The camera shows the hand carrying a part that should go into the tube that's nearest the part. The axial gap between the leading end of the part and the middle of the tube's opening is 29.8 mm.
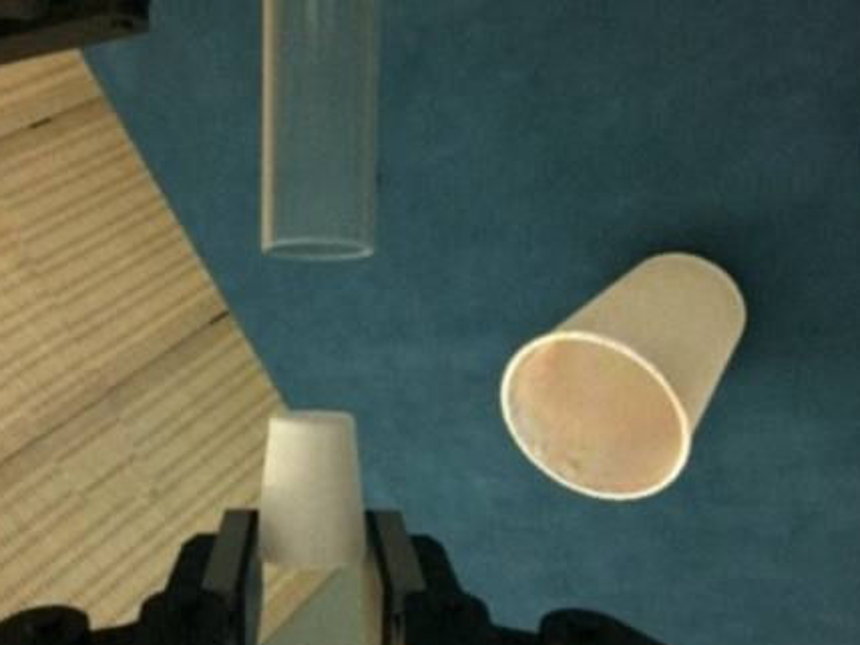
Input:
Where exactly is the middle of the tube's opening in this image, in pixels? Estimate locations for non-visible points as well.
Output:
(318, 252)
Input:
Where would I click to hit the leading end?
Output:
(312, 414)
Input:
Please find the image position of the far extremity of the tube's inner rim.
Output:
(317, 260)
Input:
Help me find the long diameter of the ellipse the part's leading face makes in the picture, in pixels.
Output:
85 px
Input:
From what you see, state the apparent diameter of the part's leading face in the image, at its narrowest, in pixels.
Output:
10 px
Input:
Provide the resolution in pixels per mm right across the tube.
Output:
5.4
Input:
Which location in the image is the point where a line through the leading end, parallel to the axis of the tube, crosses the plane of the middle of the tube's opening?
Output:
(314, 245)
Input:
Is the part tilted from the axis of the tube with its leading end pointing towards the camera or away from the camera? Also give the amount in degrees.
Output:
towards, 4°
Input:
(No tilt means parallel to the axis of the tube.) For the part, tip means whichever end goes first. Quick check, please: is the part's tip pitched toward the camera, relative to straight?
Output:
Yes
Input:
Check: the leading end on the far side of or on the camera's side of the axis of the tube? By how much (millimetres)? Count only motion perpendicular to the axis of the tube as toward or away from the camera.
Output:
Unclear from this view: somewhere between 17.0 mm to the camera's side and 6.0 mm to the camera's side. A closer look or another angle would help.
